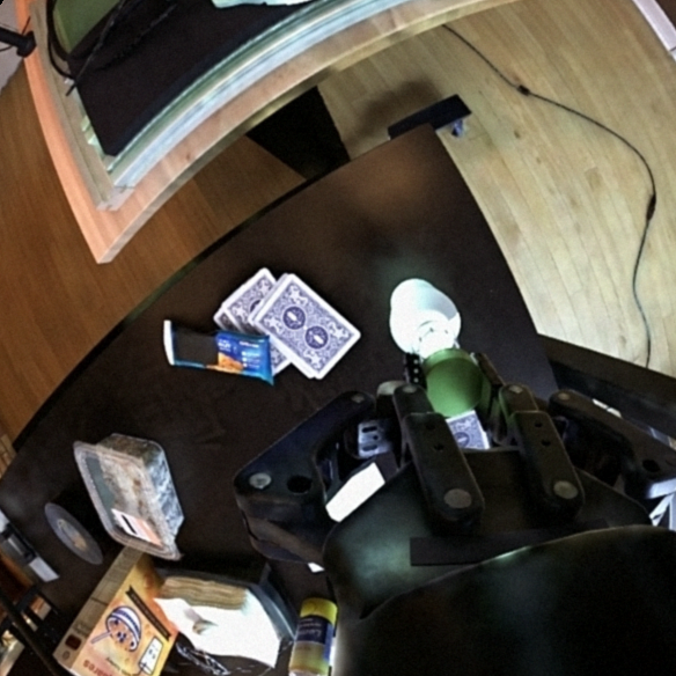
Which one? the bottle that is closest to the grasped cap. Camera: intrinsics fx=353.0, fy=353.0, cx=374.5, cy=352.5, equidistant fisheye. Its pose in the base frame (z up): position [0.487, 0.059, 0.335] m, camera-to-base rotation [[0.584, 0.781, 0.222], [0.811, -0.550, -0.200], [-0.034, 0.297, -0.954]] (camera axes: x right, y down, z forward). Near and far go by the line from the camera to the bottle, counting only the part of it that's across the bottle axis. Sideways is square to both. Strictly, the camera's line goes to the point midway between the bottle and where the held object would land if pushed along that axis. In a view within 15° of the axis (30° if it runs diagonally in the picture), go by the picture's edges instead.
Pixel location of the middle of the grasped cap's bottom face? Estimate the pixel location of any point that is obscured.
x=447, y=375

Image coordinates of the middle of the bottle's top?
x=438, y=351

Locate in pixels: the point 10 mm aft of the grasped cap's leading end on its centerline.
x=451, y=383

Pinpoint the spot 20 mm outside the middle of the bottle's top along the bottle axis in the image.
x=444, y=364

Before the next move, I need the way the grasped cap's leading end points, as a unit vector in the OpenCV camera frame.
[0.03, -0.29, 0.96]

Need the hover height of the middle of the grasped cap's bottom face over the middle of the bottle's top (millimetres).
23.6

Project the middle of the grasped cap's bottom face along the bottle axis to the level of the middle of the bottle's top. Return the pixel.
x=440, y=359

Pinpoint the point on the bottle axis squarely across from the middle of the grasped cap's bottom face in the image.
x=445, y=367

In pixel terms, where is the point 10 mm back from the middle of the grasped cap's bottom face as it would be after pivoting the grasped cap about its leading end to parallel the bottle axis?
x=451, y=383

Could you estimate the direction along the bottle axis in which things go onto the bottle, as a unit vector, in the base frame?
[0.00, 0.00, -1.00]

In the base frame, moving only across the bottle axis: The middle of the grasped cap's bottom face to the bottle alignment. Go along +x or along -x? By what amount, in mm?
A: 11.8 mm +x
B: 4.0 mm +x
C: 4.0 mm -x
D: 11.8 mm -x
C

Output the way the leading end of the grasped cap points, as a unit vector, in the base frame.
[0.00, -0.01, -1.00]

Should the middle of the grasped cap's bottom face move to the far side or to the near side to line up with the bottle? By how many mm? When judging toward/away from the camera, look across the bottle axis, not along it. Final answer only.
4.2 mm to the near side

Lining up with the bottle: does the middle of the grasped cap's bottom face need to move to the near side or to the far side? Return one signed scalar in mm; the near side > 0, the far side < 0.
+4.2

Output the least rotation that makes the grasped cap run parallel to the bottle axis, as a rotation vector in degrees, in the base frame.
[0, 0, 0]
